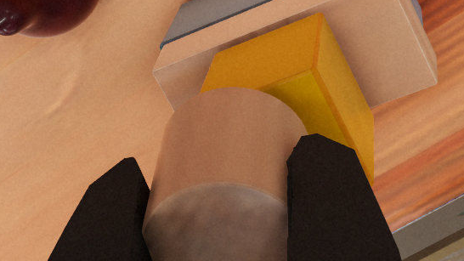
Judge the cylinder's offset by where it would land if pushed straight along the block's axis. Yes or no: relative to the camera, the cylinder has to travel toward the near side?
No

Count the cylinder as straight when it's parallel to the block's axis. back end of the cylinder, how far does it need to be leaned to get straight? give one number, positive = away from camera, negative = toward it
-3.4°

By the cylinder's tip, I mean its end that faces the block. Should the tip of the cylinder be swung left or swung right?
It should be swung right.

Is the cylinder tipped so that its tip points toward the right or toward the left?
Its tip points toward the left.

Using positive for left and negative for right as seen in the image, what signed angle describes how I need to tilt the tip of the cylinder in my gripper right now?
-5.2°

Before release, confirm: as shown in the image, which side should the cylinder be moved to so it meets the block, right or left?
Right

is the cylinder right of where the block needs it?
no
